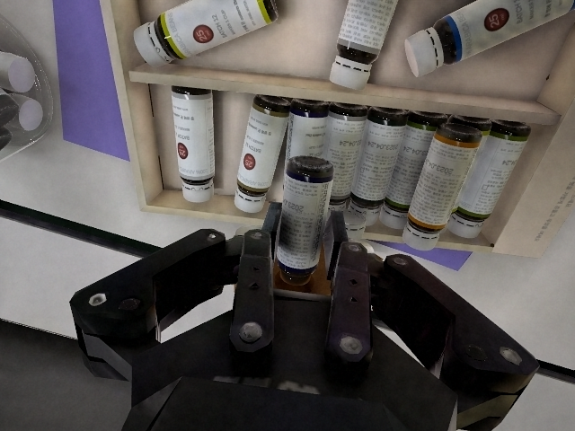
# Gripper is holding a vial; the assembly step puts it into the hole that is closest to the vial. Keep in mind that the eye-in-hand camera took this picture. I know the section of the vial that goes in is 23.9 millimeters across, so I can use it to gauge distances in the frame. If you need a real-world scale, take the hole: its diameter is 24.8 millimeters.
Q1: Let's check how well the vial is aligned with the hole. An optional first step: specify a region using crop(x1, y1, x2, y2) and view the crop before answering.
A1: crop(210, 130, 410, 330)
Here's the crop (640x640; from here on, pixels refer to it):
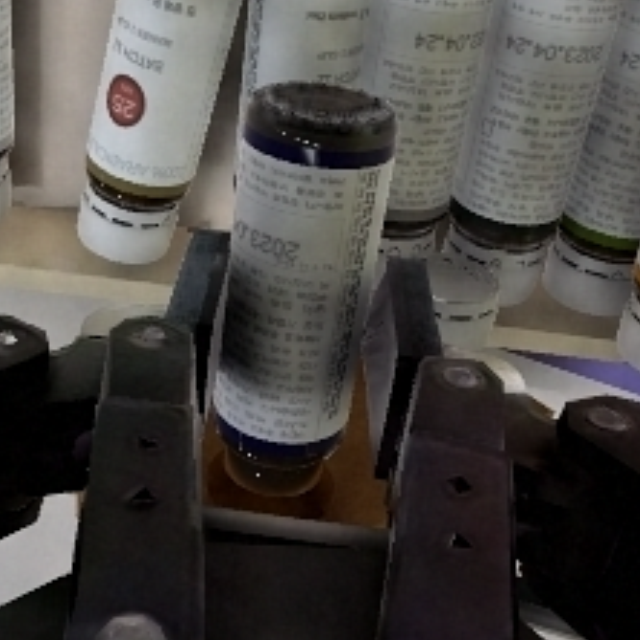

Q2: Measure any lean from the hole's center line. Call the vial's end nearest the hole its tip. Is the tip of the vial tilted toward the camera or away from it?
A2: toward

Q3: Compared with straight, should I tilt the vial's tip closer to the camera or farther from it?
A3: Farther from the camera.

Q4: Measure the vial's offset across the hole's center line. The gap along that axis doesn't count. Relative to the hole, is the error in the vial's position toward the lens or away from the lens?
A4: Toward the lens

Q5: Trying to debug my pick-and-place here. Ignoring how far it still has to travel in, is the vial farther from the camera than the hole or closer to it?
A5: Closer

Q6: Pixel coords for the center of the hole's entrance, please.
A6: (270, 482)

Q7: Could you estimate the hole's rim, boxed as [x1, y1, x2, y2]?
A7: [205, 439, 334, 530]

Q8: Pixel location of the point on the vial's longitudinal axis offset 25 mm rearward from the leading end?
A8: (289, 349)

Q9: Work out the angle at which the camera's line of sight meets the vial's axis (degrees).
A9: 53

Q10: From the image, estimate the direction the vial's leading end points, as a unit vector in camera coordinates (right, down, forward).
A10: [-0.10, 0.89, 0.45]

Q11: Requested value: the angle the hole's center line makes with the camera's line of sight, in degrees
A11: 47

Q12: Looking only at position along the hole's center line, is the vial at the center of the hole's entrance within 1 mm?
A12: No

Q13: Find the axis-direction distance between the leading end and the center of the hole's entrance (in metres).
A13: 0.008

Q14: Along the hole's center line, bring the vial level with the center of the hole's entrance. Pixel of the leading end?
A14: (268, 495)
